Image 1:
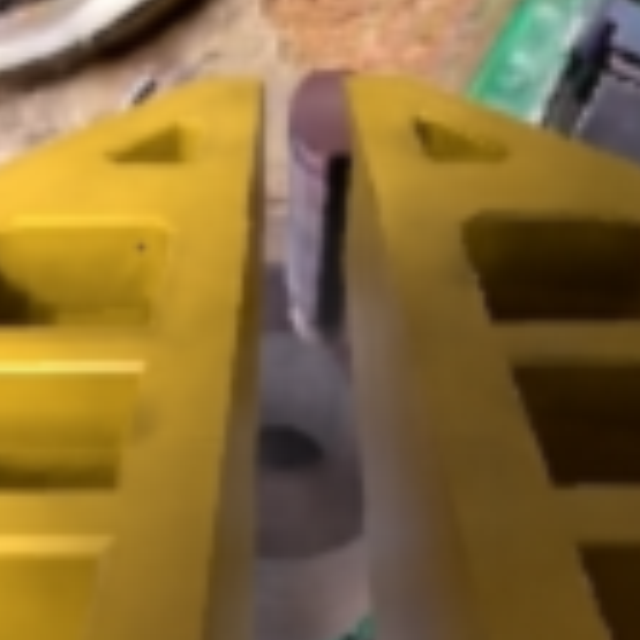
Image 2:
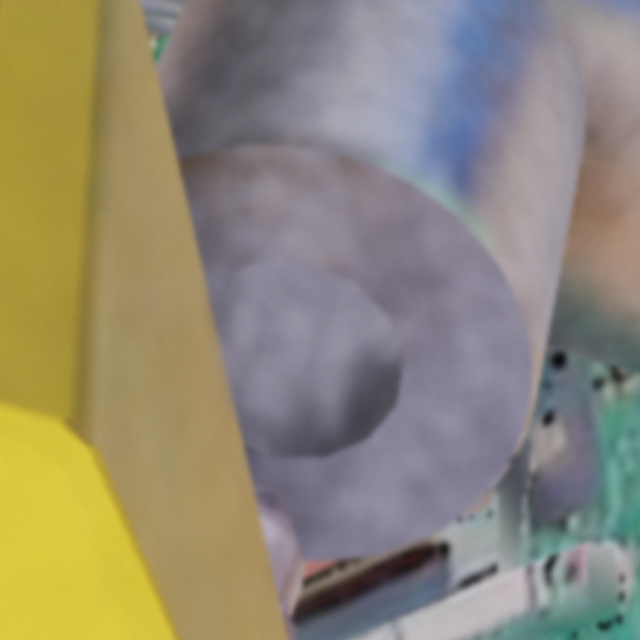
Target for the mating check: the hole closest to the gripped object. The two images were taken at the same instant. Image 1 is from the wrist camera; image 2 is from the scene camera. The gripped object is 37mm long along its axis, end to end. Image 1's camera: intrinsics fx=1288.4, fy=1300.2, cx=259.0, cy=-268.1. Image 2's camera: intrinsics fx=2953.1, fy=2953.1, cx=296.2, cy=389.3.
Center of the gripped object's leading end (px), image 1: (324, 340)
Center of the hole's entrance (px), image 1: (282, 399)
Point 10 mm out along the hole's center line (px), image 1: (285, 351)
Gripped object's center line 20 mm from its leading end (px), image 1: (331, 229)
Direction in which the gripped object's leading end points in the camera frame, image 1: [0.01, 0.74, 0.67]
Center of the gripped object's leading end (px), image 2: (264, 503)
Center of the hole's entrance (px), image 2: (290, 361)
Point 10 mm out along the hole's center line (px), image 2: (255, 468)
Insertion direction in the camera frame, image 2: [0.17, -0.53, 0.83]
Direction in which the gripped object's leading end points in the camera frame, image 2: [0.16, -0.51, 0.84]
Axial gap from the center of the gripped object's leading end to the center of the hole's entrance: 6.8 mm
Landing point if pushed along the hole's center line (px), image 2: (287, 430)
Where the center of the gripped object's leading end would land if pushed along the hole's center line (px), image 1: (321, 373)
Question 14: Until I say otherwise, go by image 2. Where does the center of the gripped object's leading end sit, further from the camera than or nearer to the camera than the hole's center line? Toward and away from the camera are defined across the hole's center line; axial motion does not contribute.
Further
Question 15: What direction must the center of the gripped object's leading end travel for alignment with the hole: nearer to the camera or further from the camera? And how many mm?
Nearer, 4.2 mm
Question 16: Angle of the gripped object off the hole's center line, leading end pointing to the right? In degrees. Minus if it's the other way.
0
